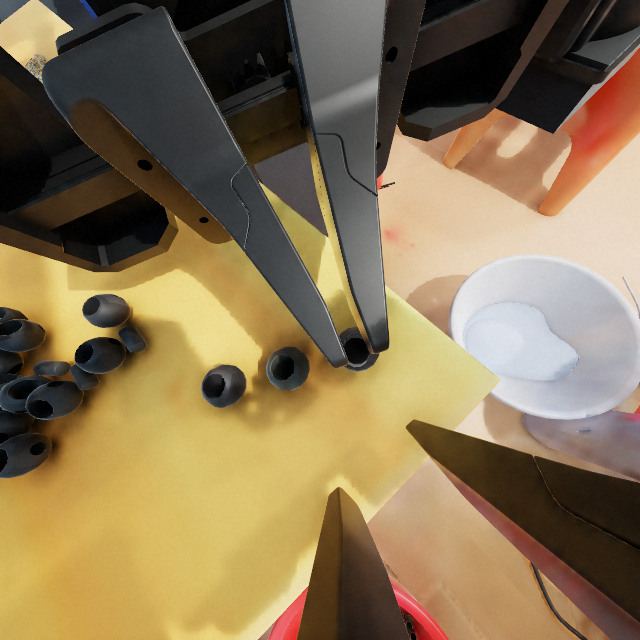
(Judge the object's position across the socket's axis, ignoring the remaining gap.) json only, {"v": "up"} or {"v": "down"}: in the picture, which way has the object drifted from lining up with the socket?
{"v": "down"}
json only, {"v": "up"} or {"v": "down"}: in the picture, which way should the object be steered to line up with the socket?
{"v": "up"}
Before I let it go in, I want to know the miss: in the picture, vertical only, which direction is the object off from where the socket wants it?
Down
